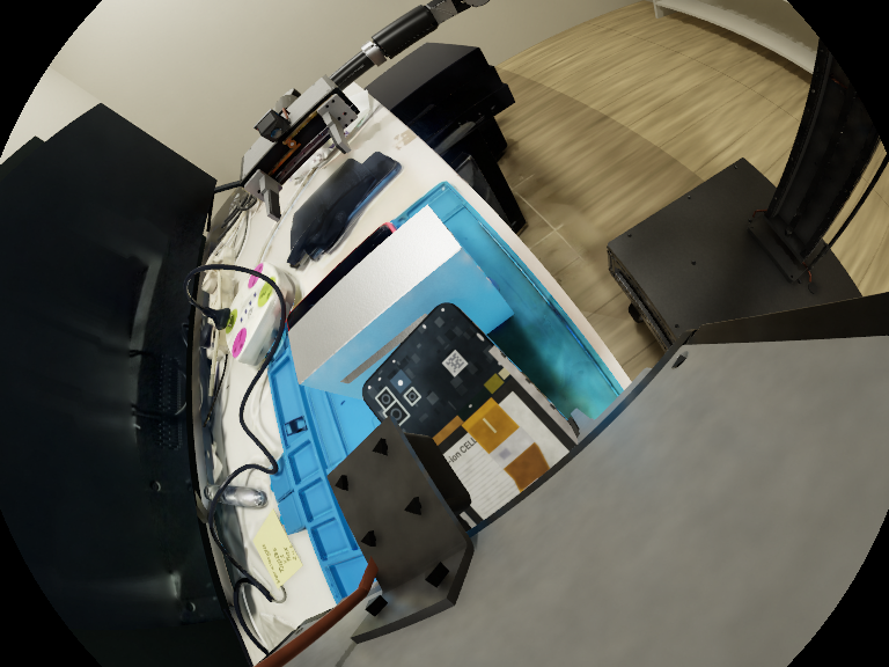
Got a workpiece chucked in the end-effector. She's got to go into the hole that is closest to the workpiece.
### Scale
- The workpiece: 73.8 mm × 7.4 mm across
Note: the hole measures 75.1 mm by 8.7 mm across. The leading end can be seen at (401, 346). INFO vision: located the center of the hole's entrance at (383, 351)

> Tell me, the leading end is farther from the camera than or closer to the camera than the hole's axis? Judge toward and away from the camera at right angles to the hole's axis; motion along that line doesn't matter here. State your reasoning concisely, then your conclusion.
Leading end at (401, 346), hole at (383, 351)
Gap along the axis ≈ 17.6 mm
Pushed straight in, it lands at (390, 322)
Its miss has a component of 23.7 px closer to the camera
Scale that way ≈ 0.94 px/mm
Offset = 23.7 / 0.94 = 25.2 mm
Answer: Closer
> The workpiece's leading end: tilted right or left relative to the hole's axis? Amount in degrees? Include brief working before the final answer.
Leading end at (401, 346)
50 mm back along its center line: (462, 416)
If it were straight, that would be at (439, 426)
The difference has a component of 26.5 px right
At about 2.03 px/mm, that's 26.5 / 2.03 = 13.1 mm
Its tail end leans asin(13.1 / 50) = 15° that way, so its leading end points left
Answer: 15° left
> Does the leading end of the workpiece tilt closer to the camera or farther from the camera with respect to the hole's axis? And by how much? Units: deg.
10° closer
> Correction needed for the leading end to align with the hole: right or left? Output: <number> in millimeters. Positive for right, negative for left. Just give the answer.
-10.8
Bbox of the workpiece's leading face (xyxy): [360, 301, 444, 386]
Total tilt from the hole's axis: 18°
